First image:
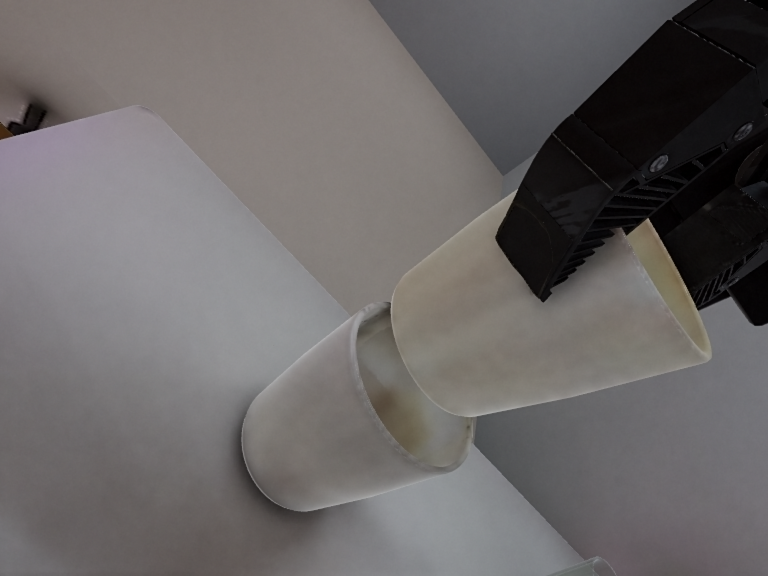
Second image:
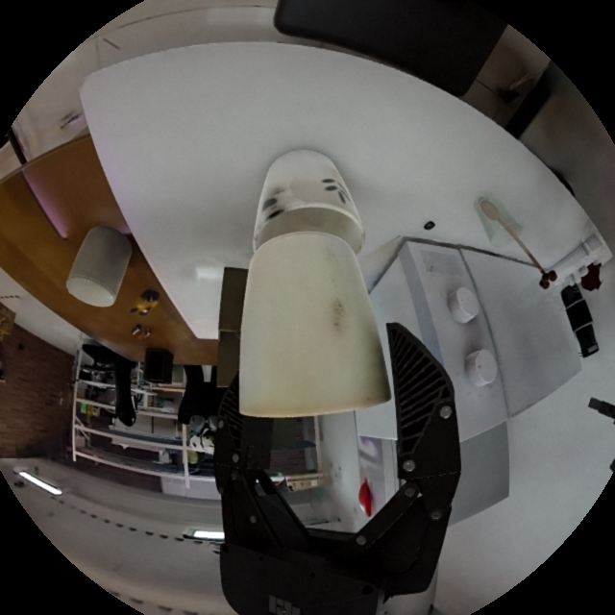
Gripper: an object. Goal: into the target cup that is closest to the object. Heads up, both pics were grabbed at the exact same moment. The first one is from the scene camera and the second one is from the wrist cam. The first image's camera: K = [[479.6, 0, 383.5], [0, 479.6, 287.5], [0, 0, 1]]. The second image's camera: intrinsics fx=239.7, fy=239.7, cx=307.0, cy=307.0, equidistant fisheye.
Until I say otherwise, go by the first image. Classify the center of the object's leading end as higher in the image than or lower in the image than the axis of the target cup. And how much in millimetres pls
10 mm higher
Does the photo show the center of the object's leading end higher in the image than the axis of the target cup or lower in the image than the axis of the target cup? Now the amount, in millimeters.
10 mm higher
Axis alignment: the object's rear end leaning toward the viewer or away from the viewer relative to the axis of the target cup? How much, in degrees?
4 degrees toward
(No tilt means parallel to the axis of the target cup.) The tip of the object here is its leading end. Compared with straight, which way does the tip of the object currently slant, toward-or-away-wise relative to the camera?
Away from the camera
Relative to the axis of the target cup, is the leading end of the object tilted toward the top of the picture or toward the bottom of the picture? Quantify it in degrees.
4 degrees up
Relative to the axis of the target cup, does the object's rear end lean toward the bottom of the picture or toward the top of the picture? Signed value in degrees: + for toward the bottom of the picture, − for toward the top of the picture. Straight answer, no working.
4
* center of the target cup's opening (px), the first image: (418, 380)
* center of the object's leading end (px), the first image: (439, 343)
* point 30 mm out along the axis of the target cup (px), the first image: (472, 351)
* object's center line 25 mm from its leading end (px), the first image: (486, 321)
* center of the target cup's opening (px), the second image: (309, 247)
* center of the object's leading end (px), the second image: (302, 260)
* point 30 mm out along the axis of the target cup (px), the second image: (313, 283)
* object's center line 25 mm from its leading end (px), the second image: (305, 296)
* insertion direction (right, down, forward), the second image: [-0.07, -0.90, 0.43]
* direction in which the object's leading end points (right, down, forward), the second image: [-0.09, -0.93, 0.35]
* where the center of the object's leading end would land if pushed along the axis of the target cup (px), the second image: (301, 241)
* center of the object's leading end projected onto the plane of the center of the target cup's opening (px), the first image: (410, 359)
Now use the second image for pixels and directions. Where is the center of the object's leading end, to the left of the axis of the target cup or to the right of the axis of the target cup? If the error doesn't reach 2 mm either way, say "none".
left
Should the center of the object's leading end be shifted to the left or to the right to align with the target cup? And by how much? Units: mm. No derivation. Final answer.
6 mm right
